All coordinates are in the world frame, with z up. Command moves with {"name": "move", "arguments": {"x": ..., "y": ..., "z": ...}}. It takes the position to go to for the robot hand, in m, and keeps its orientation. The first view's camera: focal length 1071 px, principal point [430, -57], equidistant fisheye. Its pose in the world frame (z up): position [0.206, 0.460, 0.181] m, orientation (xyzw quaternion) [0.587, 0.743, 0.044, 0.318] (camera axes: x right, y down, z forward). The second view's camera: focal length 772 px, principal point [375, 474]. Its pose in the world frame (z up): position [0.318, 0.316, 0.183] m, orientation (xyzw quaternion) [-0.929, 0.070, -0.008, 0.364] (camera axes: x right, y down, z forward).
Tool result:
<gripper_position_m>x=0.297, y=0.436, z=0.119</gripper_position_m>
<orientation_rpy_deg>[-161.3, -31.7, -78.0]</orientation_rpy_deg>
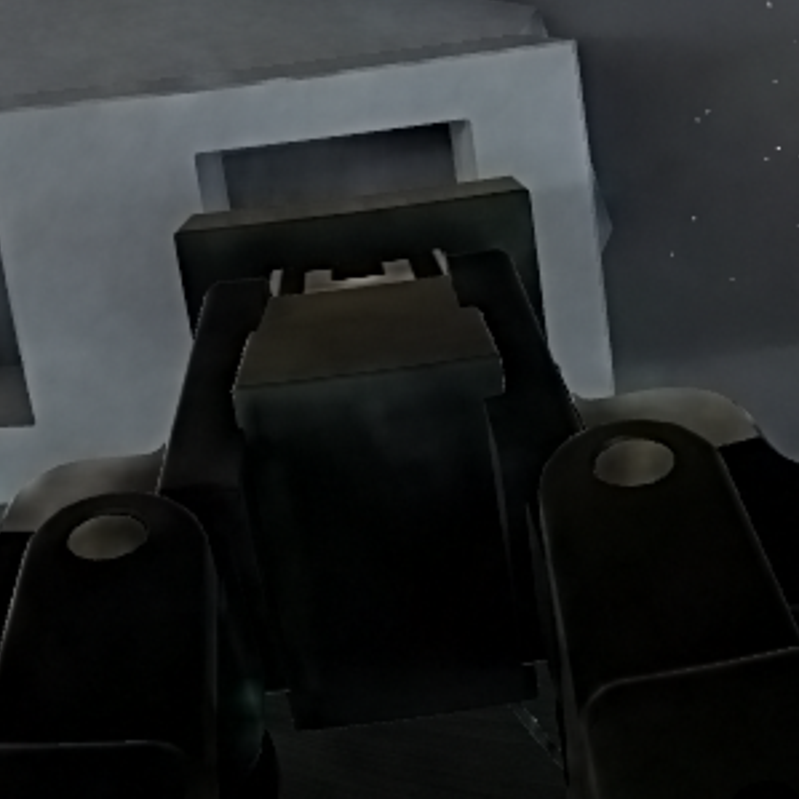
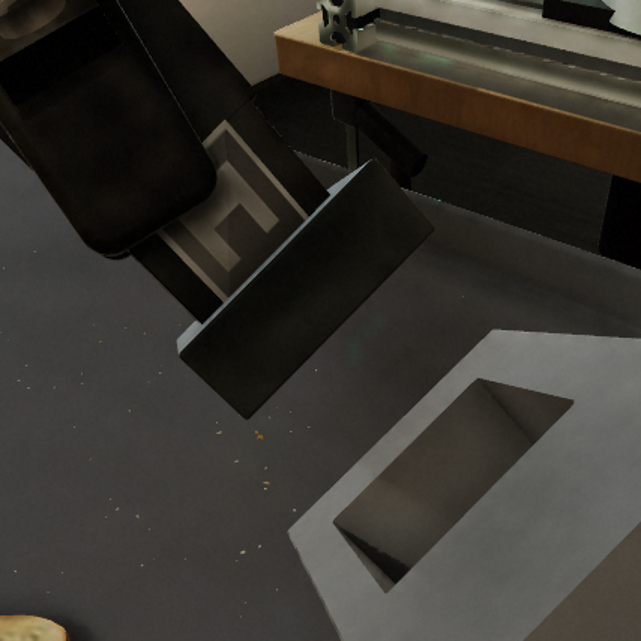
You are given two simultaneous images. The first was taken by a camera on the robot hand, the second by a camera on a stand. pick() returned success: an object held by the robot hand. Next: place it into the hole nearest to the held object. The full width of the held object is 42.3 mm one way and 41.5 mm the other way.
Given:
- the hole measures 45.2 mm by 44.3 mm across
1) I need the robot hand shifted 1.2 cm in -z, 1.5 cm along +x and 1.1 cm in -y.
{"name": "move", "arguments": {"x": 0.312, "y": 0.425, "z": 0.107}}
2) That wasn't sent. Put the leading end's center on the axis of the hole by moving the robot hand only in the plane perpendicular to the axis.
{"name": "move", "arguments": {"x": 0.295, "y": 0.434, "z": 0.119}}
